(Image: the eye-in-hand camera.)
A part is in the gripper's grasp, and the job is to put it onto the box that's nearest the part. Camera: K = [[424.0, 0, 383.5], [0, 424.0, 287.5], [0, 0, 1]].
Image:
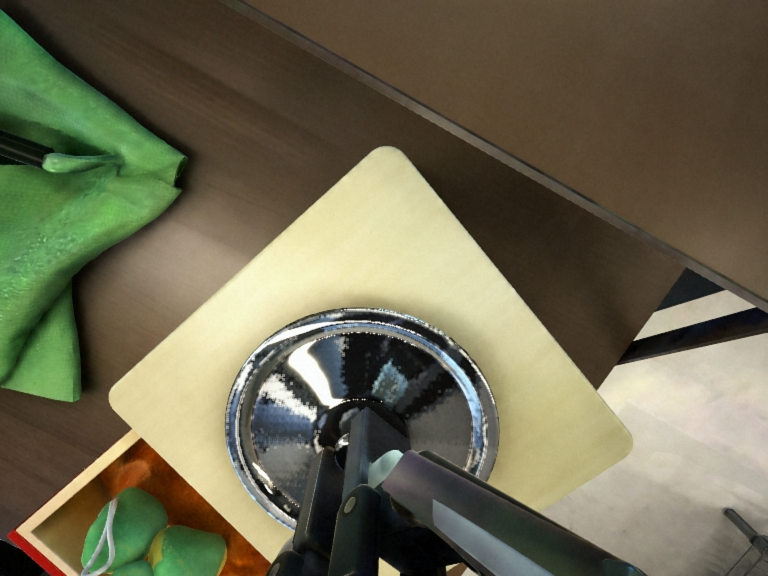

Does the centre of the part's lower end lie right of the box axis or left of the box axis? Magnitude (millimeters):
right, 0.1 mm
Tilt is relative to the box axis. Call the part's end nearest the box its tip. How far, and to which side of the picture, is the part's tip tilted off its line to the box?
2° to the left
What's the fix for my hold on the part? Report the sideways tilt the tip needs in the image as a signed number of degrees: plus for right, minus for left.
2°
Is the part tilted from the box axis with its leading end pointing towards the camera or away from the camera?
towards
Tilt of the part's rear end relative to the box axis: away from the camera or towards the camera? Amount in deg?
away, 2°
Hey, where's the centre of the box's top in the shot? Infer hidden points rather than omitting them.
(364, 422)
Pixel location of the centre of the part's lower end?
(361, 434)
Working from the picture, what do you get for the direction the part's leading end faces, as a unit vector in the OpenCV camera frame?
[0.02, -0.26, 0.96]
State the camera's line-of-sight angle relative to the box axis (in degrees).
31°
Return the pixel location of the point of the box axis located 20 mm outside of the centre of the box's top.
(358, 453)
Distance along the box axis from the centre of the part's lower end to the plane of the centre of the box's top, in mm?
8.6 mm
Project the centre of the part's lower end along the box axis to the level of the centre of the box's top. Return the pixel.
(364, 422)
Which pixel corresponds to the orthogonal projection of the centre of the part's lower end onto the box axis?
(361, 435)
